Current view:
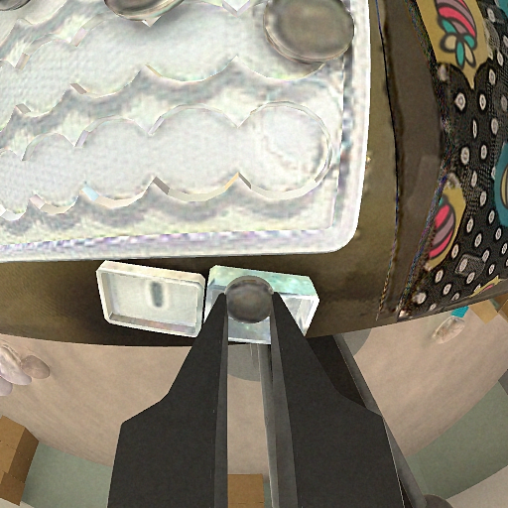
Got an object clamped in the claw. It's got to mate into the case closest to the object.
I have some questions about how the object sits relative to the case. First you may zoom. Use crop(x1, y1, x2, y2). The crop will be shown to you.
crop(110, 190, 330, 410)
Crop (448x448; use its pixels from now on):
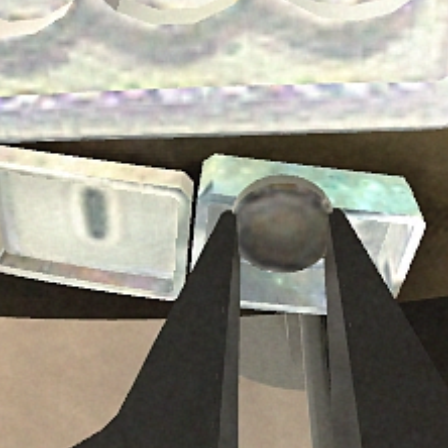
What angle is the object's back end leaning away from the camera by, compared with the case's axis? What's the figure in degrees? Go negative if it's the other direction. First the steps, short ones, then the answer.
Leading end at (282, 217)
10 mm back along its center line: (284, 270)
If it were straight, that would be at (286, 279)
The difference has a component of 8.9 px closer to the camera
At about 7.44 px/mm, that's 8.9 / 7.44 = 1.2 mm
Its back end leans asin(1.2 / 10) = 7° that way, so its leading end points farther from the camera
Answer: -7
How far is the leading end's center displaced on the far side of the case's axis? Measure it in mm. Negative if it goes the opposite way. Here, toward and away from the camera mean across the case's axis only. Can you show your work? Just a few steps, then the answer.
Leading end at (282, 217), case at (303, 263)
Gap along the axis ≈ 1.2 mm
Pushed straight in, it lands at (281, 210)
Its miss has a component of 54.5 px closer to the camera
Scale that way ≈ 6.46 px/mm
Offset = 54.5 / 6.46 = 8.4 mm
Answer: -8.4
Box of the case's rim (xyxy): [198, 201, 416, 311]
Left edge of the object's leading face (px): (231, 221)
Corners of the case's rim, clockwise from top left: (208, 201), (416, 223), (381, 311), (198, 296)
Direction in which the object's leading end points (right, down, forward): [-0.03, -0.37, 0.93]
